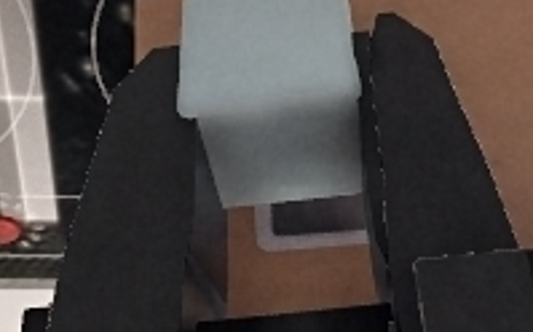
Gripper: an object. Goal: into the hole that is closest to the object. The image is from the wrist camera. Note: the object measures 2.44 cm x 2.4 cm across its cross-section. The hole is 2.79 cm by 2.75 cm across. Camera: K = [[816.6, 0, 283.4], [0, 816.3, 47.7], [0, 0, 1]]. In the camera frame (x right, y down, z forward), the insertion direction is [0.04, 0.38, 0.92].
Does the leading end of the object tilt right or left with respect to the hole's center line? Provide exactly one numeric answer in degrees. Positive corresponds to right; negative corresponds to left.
5

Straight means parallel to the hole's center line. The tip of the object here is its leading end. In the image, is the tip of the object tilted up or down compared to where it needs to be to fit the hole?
down

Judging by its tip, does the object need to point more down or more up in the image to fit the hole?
up

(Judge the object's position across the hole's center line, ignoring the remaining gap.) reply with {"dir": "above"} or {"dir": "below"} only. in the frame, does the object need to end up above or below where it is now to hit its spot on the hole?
{"dir": "above"}

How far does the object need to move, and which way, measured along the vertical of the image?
4 mm toward the top
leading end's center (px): (284,141)
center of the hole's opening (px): (337,159)
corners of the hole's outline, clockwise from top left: (260,97), (401,85), (420,225), (270,237)
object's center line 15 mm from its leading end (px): (273,79)
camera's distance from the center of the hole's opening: 15.8 cm
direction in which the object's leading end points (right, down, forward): [0.12, 0.69, 0.72]

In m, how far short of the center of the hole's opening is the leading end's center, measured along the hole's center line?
Can't tell exactly from nearly end-on: roughly 0.020 to 0.037 m. A look from the side would help.
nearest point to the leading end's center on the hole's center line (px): (341,115)
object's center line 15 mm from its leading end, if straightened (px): (281,112)
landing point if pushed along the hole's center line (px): (290,181)
